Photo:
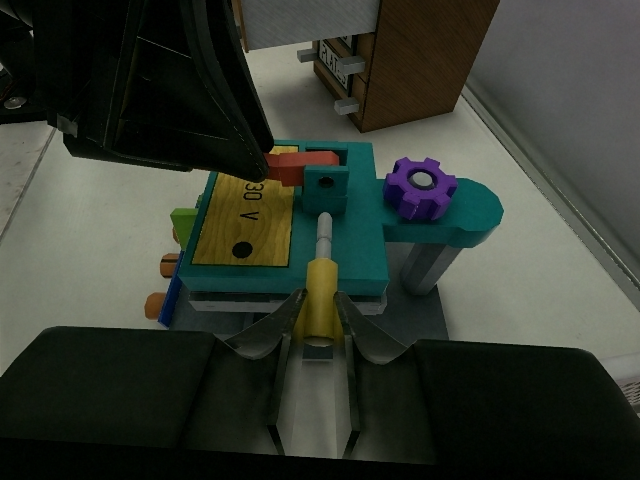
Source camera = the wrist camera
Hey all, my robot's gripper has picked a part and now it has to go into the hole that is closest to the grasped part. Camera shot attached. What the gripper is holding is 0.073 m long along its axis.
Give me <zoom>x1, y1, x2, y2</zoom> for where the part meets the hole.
<zoom>290, 160, 420, 290</zoom>
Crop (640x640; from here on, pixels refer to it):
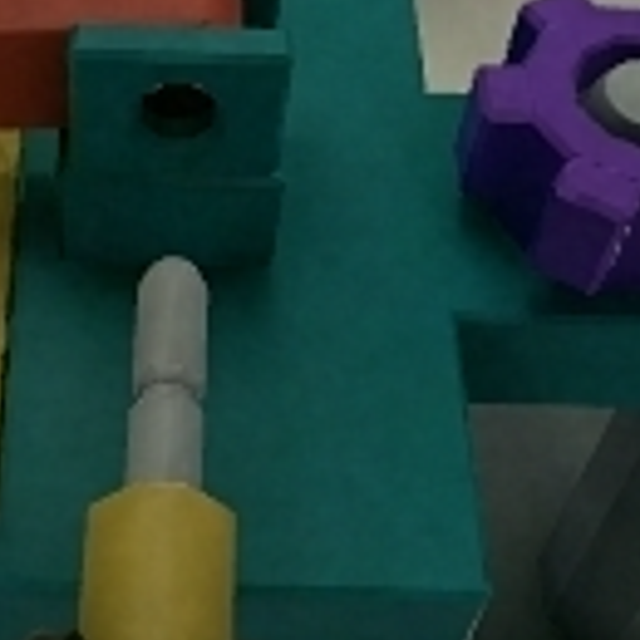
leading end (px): (174, 269)
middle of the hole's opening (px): (178, 119)
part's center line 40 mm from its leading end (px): (158, 570)
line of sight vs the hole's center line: 45°
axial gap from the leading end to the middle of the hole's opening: 26 mm
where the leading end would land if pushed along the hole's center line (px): (178, 108)
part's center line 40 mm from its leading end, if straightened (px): (166, 574)
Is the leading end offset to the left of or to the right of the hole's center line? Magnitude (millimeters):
0 mm
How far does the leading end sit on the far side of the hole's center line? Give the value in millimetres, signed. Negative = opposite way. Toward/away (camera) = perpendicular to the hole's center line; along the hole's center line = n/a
-2
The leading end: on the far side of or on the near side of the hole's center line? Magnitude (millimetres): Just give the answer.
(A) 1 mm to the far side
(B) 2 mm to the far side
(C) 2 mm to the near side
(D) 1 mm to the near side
C
